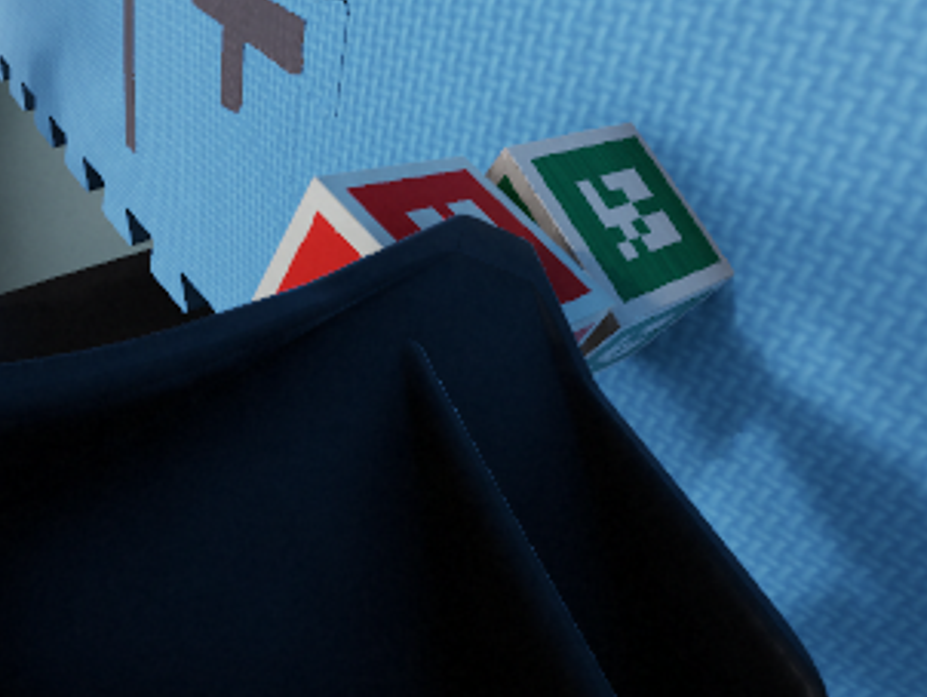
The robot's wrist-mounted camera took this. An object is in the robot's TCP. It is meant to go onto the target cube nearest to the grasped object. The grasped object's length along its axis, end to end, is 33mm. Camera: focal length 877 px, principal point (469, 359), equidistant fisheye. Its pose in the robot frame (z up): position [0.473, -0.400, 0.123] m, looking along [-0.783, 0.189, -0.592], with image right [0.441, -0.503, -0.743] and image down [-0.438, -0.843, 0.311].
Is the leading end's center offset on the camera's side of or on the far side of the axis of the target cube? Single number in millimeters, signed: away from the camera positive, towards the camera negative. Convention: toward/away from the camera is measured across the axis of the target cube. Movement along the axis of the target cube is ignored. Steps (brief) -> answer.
Leading end at (482, 302), target cube at (509, 288)
Gap along the axis ≈ 6.2 mm
Pushed straight on, it lands at (511, 292)
Its miss has a component of 0.8 px towards the camera
Scale that way ≈ 4.05 px/mm
Offset = 0.8 / 4.05 = 0.2 mm
Answer: -0.2
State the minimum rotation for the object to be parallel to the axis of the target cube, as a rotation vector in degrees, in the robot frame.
[-5, -15, 0]
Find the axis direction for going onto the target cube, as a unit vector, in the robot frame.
[0.00, 0.00, -1.00]
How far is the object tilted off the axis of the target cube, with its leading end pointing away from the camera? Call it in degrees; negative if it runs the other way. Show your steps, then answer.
If it were straight, the object would be seen about 52° from end-on
It's seen about 36° from end-on
Its rear end leans 52 - 36 = 16° towards the camera, so its leading end points away from the camera
Answer: 16
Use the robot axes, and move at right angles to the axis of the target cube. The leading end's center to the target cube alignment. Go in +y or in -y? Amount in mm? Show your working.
Move down in the image ≈ -0.6 mm, along [-0.30, -0.95, 0.00]
Move away from the camera ≈ 0.2 mm, along [-0.95, 0.30, 0.00]
y: -0.6 × -0.95 + 0.2 × 0.3 = 0.6 mm
Answer: +y, 0.6 mm
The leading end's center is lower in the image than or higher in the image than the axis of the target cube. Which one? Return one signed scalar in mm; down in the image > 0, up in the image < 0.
0.6
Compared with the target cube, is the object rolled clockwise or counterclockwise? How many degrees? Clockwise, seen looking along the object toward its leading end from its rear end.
Counterclockwise, 11 degrees
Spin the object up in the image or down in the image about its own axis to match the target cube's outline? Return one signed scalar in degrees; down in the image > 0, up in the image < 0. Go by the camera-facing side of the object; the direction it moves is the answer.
11
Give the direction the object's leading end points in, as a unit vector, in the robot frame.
[-0.25, 0.08, -0.96]
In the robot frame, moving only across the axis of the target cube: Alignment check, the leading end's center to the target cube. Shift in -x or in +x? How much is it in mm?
0.0 mm
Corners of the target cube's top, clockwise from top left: (504, 145), (622, 327), (512, 416), (417, 258)
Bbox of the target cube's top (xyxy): [417, 145, 622, 416]
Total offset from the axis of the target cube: 0.7 mm
